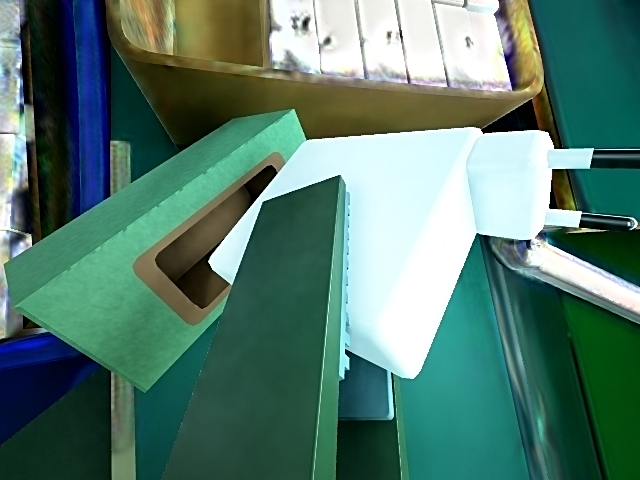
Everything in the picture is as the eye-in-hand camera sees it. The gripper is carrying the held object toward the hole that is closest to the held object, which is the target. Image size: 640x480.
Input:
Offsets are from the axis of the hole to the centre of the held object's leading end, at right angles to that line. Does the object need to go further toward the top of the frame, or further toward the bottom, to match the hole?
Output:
Further toward the bottom
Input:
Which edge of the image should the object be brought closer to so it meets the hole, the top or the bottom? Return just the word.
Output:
bottom
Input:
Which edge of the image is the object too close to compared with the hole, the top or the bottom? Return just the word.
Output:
top
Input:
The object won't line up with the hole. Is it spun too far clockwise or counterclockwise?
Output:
It's spun 10° too far counterclockwise.
